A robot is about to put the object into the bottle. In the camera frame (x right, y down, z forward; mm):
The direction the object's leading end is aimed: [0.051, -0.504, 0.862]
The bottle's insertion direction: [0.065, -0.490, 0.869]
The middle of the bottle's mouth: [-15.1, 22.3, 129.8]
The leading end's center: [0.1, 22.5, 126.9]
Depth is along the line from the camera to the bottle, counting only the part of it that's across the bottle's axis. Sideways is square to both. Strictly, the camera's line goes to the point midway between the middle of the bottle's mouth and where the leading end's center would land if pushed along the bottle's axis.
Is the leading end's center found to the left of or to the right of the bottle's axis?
right
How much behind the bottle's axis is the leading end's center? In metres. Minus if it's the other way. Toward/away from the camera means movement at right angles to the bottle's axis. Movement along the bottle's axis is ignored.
-0.0038
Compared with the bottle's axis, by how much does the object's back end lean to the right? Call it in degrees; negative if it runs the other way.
1
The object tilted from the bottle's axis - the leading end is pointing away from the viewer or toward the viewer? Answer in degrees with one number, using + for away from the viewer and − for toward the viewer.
-1
